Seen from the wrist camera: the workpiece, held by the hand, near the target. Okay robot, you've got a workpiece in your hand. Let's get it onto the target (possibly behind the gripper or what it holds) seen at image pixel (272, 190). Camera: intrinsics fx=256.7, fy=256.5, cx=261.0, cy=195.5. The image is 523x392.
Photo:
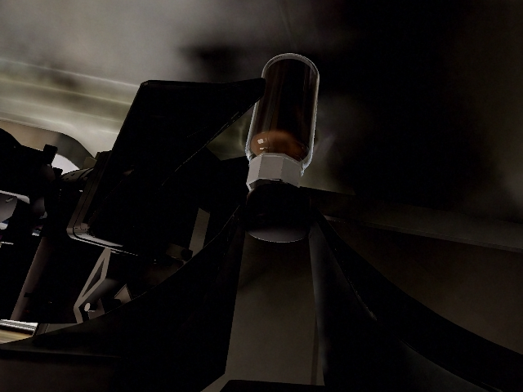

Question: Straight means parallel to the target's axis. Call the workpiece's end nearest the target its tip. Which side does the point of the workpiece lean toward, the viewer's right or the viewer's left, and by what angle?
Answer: The viewer's left, 3°
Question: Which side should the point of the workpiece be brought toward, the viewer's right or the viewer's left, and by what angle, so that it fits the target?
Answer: The viewer's right, 3°
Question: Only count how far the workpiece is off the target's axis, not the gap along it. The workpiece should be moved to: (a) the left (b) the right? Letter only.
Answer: a
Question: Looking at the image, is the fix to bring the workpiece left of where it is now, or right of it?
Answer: The fix is to bring it left.
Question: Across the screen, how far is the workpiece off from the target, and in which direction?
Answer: 4 mm to the right
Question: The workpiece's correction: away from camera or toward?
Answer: Toward the camera.
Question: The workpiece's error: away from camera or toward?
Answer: Away from the camera.
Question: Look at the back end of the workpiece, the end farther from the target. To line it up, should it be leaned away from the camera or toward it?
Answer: Away
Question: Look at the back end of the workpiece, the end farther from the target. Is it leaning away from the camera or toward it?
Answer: Toward it
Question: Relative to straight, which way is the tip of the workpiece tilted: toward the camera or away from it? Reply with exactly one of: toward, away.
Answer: away
